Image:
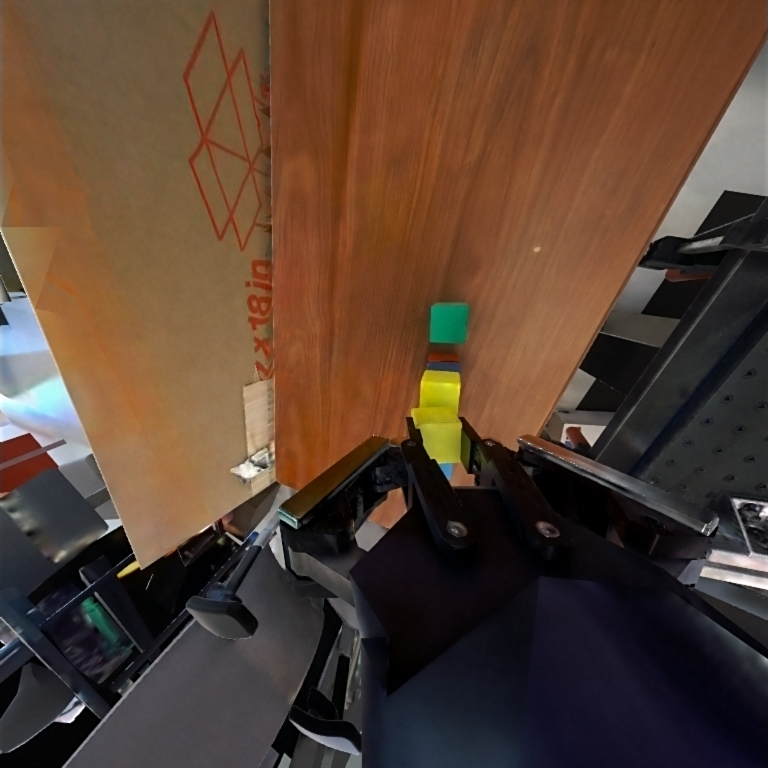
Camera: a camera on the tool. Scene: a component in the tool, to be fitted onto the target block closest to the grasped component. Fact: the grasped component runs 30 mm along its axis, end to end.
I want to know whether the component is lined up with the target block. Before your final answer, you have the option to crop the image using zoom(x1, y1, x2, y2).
zoom(360, 340, 510, 490)
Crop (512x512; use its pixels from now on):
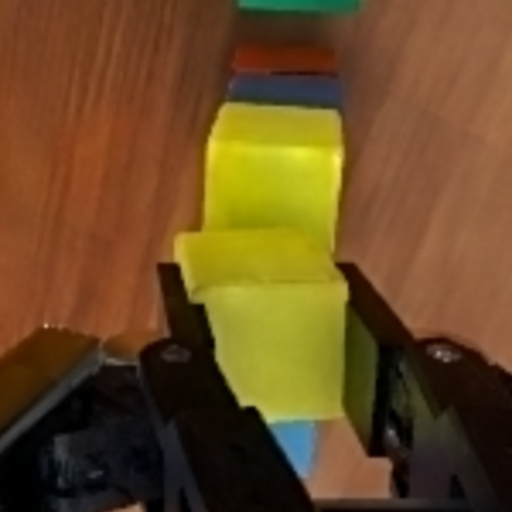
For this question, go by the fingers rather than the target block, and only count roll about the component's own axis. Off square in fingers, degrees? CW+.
-3°
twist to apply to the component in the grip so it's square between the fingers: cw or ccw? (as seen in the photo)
cw
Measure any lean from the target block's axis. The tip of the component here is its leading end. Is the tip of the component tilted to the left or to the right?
The tip is tilted to the left.
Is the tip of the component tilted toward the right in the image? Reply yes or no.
no
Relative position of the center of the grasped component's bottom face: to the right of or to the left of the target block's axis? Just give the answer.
left
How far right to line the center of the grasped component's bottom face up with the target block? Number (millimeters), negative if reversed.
4.0
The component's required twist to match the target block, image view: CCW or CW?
CW
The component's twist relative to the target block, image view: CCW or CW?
CCW
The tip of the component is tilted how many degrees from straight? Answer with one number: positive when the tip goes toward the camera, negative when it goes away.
-10°
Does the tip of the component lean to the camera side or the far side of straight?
It leans to the far side, by 10°.
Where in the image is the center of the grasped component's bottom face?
x=242, y=290
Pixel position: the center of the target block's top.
x=264, y=269
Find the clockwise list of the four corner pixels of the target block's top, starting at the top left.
x=206, y=140, x=344, y=151, x=317, y=389, x=195, y=369
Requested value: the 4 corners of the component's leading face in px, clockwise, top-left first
x=173, y=232, x=308, y=224, x=308, y=345, x=178, y=352
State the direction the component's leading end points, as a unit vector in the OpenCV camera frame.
[0.01, -0.22, 0.97]
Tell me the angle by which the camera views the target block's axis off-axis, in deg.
29°
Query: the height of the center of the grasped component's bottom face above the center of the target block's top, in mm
7.6 mm
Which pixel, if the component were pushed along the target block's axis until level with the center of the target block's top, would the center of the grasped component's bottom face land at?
x=245, y=272
